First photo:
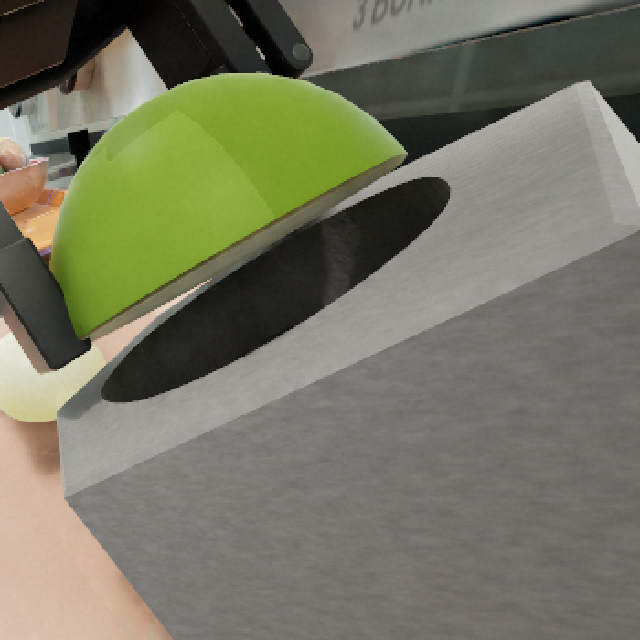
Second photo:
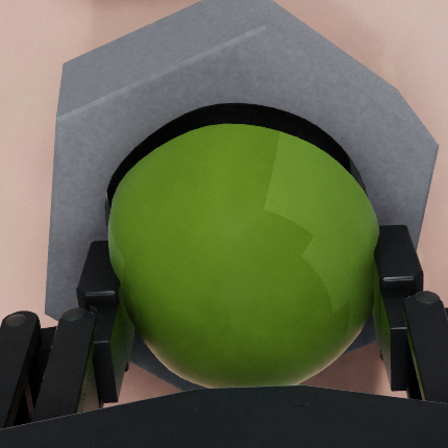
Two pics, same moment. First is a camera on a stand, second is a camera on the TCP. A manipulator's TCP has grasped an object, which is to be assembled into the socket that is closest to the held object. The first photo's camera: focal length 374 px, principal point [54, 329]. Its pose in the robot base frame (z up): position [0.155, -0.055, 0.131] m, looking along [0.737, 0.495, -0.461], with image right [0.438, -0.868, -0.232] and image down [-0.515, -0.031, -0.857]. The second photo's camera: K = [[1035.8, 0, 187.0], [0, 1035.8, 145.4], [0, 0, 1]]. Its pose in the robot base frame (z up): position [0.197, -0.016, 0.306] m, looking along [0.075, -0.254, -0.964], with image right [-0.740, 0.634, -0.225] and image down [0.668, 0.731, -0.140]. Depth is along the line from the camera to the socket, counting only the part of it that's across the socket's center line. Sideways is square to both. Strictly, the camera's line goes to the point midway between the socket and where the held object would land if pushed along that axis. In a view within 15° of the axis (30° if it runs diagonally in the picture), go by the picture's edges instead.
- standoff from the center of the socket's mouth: 5.9 mm
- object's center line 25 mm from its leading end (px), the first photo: [134, 155]
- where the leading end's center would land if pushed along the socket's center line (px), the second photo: [240, 234]

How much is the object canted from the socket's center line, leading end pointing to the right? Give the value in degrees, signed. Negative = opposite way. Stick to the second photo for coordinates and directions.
11
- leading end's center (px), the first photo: [207, 275]
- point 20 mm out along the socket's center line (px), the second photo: [250, 283]
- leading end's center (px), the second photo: [243, 248]
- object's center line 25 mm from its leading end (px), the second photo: [235, 326]
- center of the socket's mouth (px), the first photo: [232, 300]
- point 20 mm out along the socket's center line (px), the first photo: [160, 207]

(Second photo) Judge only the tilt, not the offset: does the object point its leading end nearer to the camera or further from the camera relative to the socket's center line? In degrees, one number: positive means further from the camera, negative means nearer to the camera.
-3
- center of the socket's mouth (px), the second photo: [237, 232]
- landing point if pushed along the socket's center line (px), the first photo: [229, 302]
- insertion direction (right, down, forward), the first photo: [0.61, 0.79, -0.01]
